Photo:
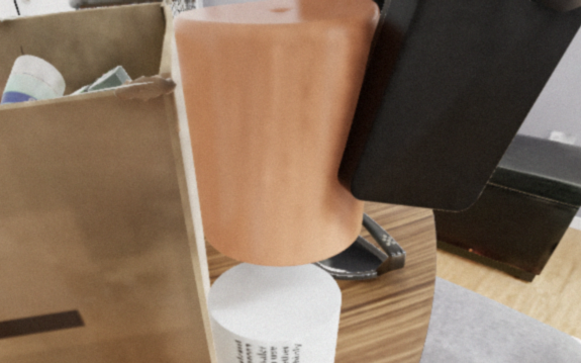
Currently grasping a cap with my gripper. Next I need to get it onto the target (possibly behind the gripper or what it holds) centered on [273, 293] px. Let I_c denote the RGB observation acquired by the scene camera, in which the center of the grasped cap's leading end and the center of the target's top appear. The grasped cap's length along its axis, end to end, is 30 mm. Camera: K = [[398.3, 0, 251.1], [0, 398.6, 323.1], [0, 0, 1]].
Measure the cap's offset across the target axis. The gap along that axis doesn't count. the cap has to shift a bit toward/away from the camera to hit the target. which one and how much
toward, 0.9 mm
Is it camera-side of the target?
No.
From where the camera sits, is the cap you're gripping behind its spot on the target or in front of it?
Behind
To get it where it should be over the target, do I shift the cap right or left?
left
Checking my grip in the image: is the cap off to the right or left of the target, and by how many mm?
Right, 1.7 mm
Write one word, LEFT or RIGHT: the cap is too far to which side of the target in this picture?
RIGHT
